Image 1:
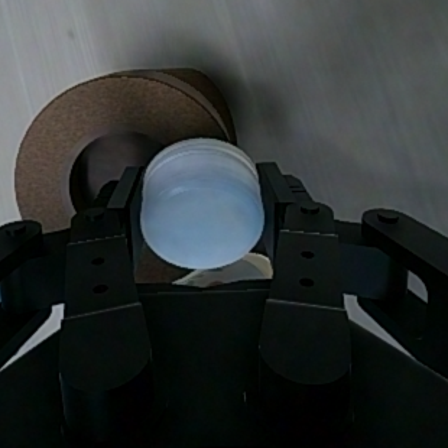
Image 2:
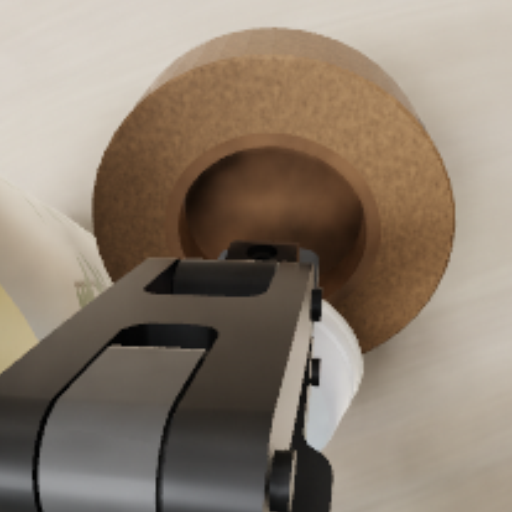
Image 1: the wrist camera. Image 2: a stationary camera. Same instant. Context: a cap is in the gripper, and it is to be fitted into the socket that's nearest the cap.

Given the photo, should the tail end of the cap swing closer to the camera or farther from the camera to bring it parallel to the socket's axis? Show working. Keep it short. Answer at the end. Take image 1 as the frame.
Leading end at (201, 186)
20 mm back along its center line: (202, 226)
If it were straight, that would be at (201, 207)
The difference has a component of 19.4 px farther from the camera
At about 3.05 px/mm, that's 19.4 / 3.05 = 6.4 mm
Its tail end leans asin(6.4 / 20) = 19° that way, so its leading end points closer to the camera
So: closer
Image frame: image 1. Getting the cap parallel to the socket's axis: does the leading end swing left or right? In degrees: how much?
6° right
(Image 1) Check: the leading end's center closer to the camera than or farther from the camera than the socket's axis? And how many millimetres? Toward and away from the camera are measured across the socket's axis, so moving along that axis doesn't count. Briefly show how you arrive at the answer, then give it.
Image 1: leading end at (201, 186), socket at (126, 187)
Image 2: leading end at (282, 350), socket at (272, 234)
Let g be the gap along the axis, d the offset away from image 1's camera, and s the offset to the right in image 1
s ≈ 26.2 mm
In image 1 it looks -11.7 mm out along the axis: 0.35 g + 0.91 d - 0.21 s = -11.7
In image 2 it looks 28.4 mm out along the axis: 0.47 g - 0.17 d + 0.87 s = 28.4
Solving: g = 8.3 mm, d = -10.0 mm
So: 10.0 mm closer
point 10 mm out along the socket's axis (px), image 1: (122, 196)
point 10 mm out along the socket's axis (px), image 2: (270, 255)
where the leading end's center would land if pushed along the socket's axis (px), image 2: (283, 330)
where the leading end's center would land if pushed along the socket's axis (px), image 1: (201, 179)
